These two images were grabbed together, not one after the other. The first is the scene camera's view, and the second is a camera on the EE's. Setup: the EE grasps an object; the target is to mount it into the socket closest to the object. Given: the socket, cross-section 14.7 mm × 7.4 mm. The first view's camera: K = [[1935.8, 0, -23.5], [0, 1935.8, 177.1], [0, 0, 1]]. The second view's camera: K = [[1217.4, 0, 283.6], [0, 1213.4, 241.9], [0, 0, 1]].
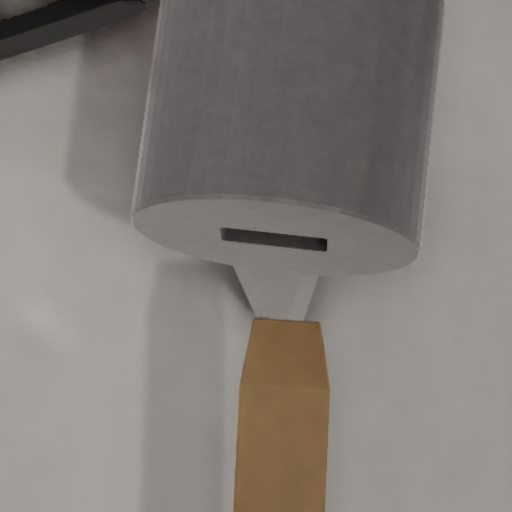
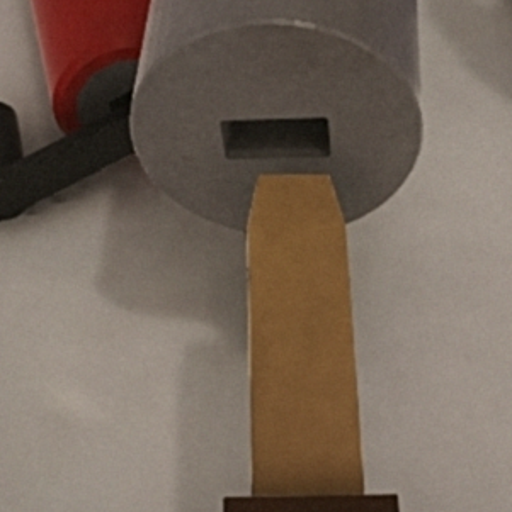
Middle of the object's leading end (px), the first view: (286, 320)
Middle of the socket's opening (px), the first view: (273, 239)
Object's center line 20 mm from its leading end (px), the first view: (279, 469)
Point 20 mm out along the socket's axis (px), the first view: (256, 380)
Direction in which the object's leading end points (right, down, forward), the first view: [0.07, -0.99, 0.13]
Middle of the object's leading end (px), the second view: (293, 177)
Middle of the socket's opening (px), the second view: (276, 139)
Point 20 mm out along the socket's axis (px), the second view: (268, 247)
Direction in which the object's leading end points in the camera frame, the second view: [-0.03, -0.83, 0.56]
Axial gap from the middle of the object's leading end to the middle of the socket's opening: 1.21 cm
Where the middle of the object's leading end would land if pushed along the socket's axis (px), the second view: (296, 113)
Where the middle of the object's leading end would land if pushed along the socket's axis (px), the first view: (296, 233)
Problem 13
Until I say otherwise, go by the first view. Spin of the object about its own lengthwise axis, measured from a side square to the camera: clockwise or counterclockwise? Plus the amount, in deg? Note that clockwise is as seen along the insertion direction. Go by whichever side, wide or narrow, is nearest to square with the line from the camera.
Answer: Clockwise, 5°
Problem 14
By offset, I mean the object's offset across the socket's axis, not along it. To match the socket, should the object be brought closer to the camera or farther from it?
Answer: Farther
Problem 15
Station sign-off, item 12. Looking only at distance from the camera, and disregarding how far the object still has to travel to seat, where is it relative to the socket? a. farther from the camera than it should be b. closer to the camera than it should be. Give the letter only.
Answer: b
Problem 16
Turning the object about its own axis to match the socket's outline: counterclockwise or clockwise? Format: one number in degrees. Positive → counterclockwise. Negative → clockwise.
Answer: 6
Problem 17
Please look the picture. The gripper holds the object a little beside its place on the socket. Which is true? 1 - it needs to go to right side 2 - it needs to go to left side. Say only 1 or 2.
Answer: 2
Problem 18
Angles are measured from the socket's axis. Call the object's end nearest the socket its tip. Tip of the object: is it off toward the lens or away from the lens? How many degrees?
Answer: Toward the lens, 8°
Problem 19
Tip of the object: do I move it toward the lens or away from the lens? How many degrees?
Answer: Away from the lens, 8°
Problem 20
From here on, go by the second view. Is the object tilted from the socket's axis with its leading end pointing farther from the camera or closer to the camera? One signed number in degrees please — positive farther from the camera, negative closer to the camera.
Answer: -7
